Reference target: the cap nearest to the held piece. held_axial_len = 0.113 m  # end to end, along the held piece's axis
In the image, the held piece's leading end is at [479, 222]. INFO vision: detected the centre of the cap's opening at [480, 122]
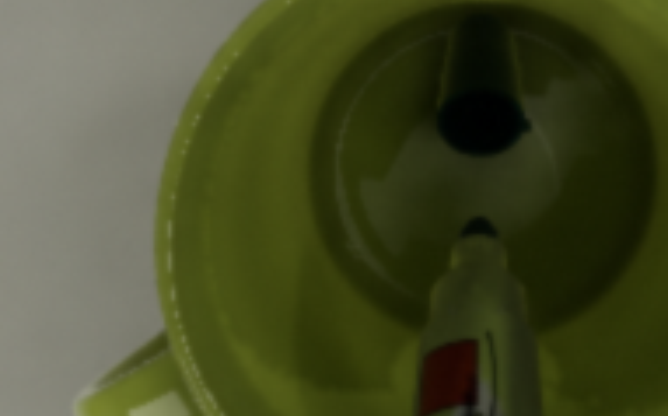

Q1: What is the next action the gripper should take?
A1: It's lined up and straight, so guide it straight in.
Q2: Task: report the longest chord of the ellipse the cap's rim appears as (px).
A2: 76
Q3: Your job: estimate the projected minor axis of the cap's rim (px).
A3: 60
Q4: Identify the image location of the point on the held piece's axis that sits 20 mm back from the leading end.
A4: [478, 316]
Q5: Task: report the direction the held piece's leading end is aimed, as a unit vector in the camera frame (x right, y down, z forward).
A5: [0.02, -0.64, 0.77]
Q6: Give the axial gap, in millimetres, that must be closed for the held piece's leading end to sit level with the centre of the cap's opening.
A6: 29.6 mm
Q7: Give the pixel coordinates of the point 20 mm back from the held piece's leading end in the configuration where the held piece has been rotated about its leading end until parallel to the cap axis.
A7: [478, 317]
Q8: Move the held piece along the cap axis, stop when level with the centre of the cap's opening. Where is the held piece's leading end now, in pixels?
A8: [480, 114]
